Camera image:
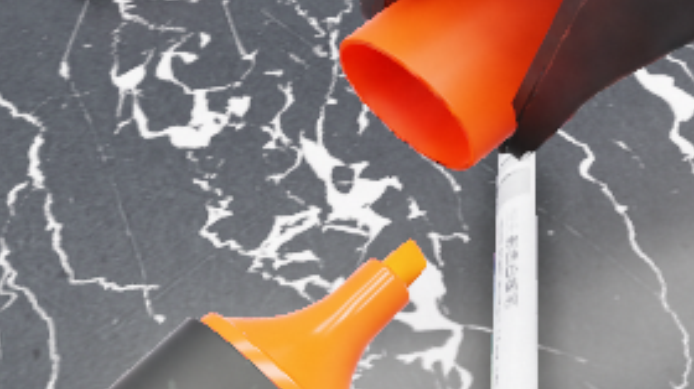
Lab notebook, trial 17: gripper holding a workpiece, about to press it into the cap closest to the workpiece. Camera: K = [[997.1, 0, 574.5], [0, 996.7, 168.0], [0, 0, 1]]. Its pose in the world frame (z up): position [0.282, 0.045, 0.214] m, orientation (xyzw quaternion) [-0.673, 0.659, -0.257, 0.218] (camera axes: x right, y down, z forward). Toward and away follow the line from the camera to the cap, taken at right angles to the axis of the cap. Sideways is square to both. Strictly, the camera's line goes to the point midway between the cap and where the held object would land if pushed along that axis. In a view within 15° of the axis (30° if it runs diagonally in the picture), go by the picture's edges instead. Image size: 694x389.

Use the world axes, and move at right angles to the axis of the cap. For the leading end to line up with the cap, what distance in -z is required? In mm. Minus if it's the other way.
-6
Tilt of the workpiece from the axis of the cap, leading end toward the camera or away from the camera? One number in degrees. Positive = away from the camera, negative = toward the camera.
-4
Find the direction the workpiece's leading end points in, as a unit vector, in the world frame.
[0.79, -0.61, 0.04]
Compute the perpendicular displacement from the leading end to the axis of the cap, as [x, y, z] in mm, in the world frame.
[9.7, 12.6, 6.2]
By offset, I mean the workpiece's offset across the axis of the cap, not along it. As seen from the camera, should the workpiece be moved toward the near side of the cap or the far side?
far
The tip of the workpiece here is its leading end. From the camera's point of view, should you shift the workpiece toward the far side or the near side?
The far side
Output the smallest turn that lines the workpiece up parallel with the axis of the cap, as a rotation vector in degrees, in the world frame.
[3, 3, 1]
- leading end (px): (422, 248)
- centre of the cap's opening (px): (405, 105)
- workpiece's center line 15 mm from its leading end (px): (341, 325)
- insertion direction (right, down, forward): [0.59, -0.57, 0.56]
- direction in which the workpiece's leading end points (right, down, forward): [0.61, -0.61, 0.50]
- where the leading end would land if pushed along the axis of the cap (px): (489, 187)
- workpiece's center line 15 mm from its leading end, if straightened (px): (342, 321)
